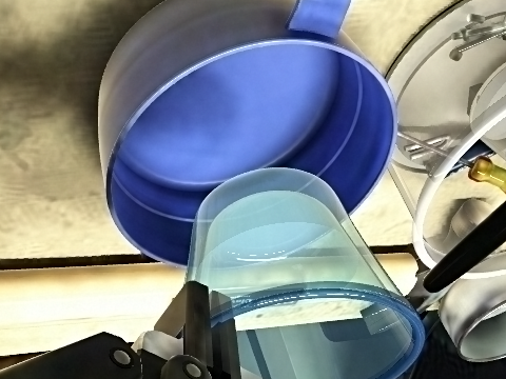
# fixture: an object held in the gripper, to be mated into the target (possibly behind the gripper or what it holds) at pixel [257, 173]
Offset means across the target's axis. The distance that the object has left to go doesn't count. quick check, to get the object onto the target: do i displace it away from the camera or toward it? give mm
toward the camera, 14.1 mm
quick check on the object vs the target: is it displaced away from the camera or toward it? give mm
away from the camera, 14.1 mm
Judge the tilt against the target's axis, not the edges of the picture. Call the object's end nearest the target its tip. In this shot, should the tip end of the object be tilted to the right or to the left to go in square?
It should be tilted to the left.
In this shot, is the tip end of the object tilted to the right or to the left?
It's tilted to the right.
